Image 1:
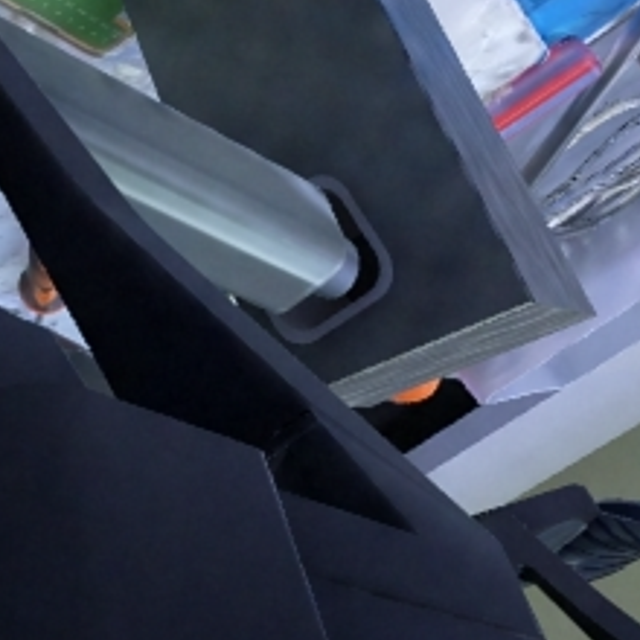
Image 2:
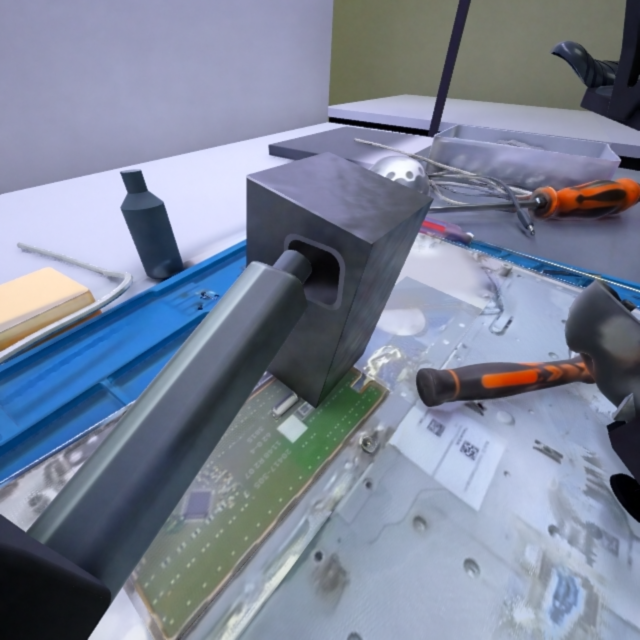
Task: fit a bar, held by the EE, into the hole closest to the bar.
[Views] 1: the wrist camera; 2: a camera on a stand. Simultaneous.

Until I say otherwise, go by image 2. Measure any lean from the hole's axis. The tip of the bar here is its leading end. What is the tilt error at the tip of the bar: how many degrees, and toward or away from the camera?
9.4° toward the camera
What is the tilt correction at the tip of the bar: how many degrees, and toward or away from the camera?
9.4° away from the camera
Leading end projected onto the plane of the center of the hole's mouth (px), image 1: [340, 268]
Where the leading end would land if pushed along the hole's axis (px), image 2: [304, 258]
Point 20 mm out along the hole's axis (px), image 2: [265, 305]
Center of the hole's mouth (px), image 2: [312, 273]
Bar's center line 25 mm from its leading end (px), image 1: [226, 215]
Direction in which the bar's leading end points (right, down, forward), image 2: [0.48, -0.77, 0.42]
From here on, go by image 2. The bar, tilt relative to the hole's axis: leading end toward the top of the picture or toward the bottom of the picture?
Up
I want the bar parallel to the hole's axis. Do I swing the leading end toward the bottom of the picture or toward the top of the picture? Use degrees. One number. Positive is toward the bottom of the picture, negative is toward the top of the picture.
17.9
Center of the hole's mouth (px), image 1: [311, 258]
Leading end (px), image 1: [333, 267]
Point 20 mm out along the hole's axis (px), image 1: [257, 247]
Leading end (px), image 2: [298, 262]
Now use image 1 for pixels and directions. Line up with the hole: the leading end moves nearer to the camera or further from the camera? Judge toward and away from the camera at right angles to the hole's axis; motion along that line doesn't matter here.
Further
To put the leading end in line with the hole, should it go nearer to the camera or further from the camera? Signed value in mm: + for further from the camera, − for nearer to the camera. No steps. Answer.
5.0
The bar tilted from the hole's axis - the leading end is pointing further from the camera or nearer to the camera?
Nearer
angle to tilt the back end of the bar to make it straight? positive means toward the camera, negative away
+17.6°
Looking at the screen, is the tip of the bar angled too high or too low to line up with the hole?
Too low
